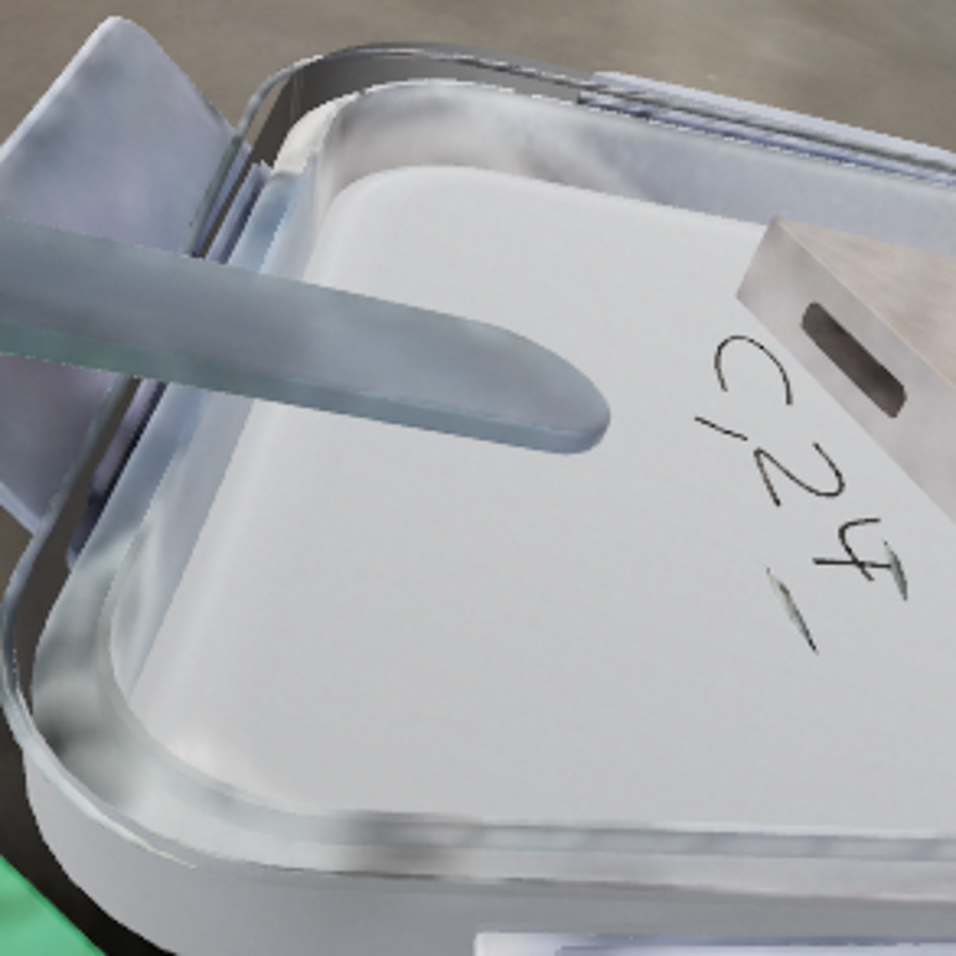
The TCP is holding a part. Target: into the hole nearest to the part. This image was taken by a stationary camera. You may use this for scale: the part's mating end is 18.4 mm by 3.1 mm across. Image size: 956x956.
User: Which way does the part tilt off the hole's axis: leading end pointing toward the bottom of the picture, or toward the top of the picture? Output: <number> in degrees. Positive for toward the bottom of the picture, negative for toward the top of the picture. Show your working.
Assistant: Leading end at (596, 401)
30 mm back along its center line: (252, 340)
If it were straight, that would be at (250, 370)
The difference has a component of 29.9 px toward the top of the picture
At about 13.36 px/mm, that's 29.9 / 13.36 = 2.2 mm
Its tail end leans asin(2.2 / 30) = 4° that way, so its leading end points toward the bottom of the picture
=> 4
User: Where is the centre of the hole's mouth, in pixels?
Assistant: (851, 358)
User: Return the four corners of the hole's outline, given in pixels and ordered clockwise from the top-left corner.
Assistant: (812, 297), (910, 392), (893, 423), (797, 326)
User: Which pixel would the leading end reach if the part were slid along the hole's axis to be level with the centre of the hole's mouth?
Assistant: (846, 423)
